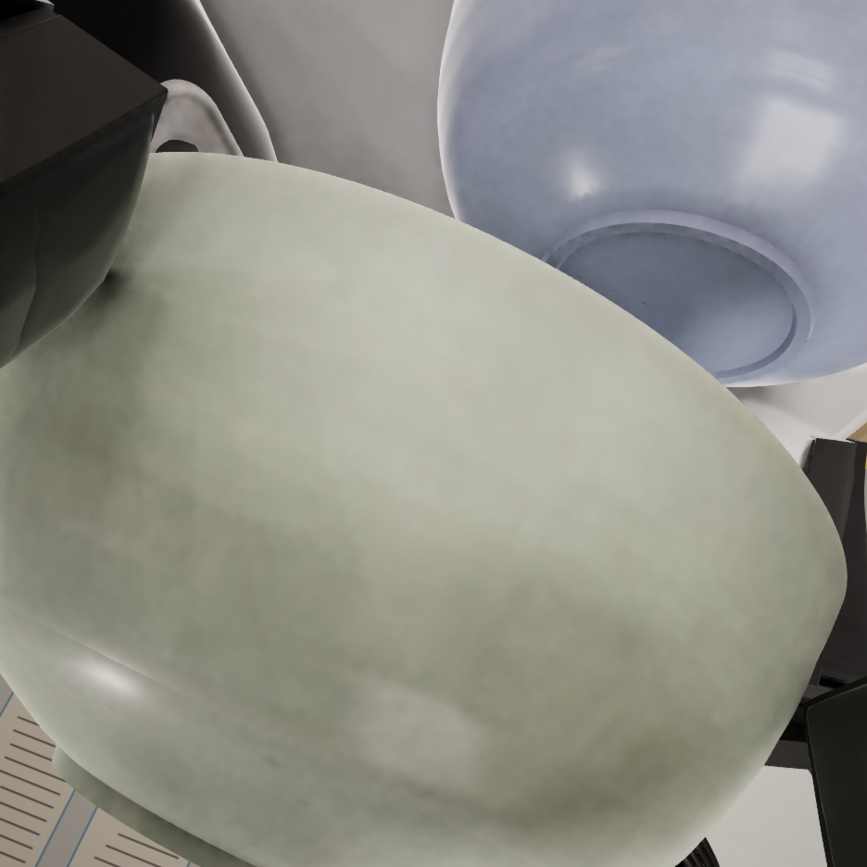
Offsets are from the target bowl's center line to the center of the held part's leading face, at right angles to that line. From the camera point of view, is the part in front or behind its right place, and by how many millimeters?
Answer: In front, 6.1 mm

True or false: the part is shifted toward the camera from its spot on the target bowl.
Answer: True

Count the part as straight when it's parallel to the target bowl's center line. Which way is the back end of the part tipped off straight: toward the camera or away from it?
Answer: The back end is tipped toward the camera.

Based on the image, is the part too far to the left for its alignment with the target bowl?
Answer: Yes

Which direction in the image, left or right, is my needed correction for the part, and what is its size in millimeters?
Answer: Right, 33.7 mm

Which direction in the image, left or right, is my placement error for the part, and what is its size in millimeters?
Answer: Left, 33.7 mm

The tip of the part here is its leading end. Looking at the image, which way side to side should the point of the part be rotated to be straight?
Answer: Left

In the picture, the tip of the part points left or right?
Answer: right

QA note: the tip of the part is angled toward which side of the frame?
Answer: Right
